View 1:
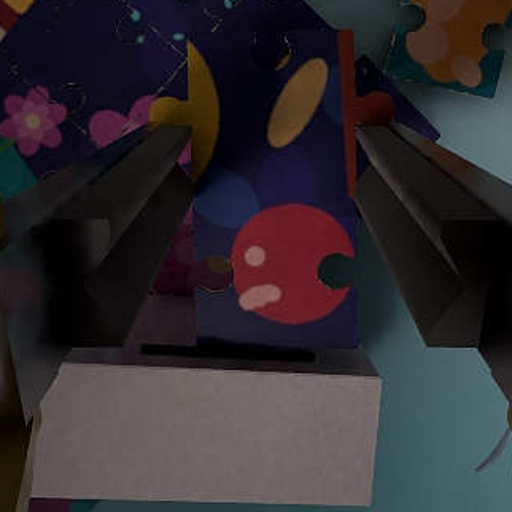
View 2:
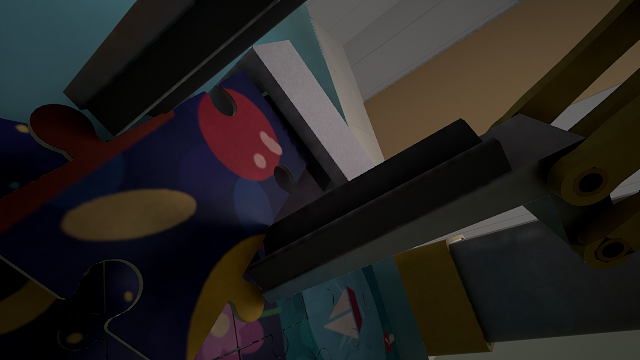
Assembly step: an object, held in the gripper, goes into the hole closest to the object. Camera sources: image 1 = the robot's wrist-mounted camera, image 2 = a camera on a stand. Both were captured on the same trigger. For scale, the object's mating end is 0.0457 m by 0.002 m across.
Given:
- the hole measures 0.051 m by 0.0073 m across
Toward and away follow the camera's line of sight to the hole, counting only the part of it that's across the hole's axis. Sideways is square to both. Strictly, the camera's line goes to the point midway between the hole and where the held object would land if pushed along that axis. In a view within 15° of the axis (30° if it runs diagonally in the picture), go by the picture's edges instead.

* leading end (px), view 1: (277, 349)
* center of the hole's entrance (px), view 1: (229, 353)
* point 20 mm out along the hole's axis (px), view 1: (234, 283)
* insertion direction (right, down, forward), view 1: [-0.08, 1.00, 0.06]
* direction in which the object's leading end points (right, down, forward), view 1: [0.02, 1.00, 0.04]
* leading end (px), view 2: (277, 119)
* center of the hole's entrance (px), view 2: (296, 144)
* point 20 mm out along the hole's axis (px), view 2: (277, 163)
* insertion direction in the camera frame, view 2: [0.31, -0.47, 0.82]
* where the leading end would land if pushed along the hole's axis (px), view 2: (279, 117)
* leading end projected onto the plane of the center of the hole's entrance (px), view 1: (276, 357)
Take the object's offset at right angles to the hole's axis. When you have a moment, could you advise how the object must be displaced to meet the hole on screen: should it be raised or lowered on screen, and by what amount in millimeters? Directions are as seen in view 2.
Lowered, 13 mm
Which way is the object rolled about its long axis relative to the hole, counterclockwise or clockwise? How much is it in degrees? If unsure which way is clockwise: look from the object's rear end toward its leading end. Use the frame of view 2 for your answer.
4° clockwise
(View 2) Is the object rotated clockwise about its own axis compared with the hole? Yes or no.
yes
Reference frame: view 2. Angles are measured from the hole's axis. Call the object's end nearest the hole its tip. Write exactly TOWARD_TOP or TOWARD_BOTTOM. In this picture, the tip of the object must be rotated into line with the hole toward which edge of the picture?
TOWARD_BOTTOM
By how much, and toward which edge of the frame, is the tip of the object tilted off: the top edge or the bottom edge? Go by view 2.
6° toward the top edge
